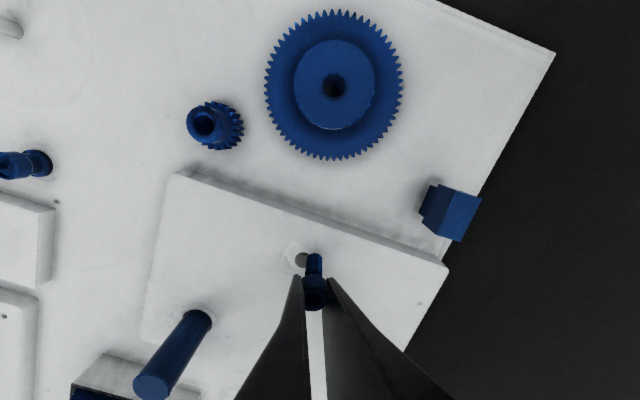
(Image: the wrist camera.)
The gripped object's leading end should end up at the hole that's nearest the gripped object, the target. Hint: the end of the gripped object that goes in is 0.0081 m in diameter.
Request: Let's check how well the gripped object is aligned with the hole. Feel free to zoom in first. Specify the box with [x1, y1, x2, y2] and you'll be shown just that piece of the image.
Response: [250, 220, 350, 320]
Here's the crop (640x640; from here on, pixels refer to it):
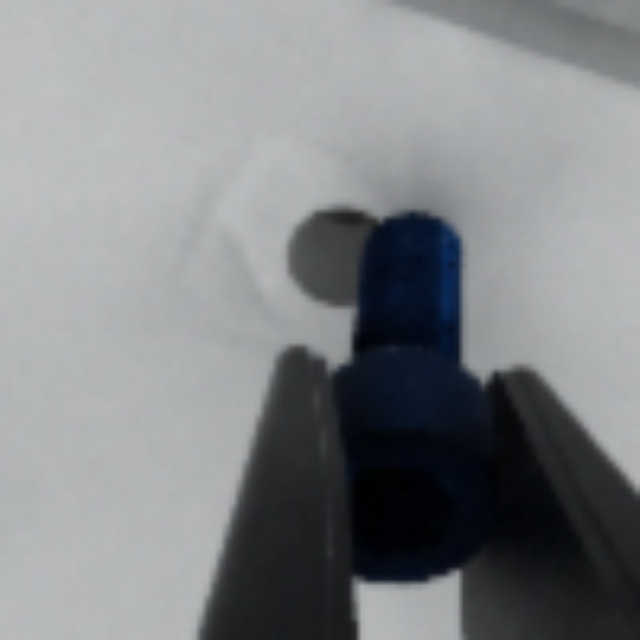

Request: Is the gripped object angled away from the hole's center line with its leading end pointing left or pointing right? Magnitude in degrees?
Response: left, 0.8 degrees

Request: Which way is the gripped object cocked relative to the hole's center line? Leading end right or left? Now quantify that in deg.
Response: left, 0.8 degrees

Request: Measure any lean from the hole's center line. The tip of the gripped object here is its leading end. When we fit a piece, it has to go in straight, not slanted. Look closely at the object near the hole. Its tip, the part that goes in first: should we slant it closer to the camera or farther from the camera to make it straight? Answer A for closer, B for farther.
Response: B

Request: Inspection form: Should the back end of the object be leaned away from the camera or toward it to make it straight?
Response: The back end should be leaned 4.4° toward the camera.

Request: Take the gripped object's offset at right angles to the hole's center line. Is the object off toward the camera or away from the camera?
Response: toward the camera

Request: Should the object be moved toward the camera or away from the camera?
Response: away from the camera

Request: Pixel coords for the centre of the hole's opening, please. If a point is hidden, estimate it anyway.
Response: (341, 258)

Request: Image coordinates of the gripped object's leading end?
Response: (413, 250)

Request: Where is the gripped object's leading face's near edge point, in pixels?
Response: (419, 206)

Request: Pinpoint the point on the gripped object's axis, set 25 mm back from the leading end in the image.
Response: (399, 472)

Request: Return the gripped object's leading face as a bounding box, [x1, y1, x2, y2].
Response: [362, 207, 463, 293]

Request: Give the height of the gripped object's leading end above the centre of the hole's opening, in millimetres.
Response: 1.7 mm

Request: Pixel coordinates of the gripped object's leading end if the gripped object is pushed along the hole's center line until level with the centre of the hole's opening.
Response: (413, 240)

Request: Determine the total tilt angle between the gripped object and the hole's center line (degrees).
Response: 4.4 degrees
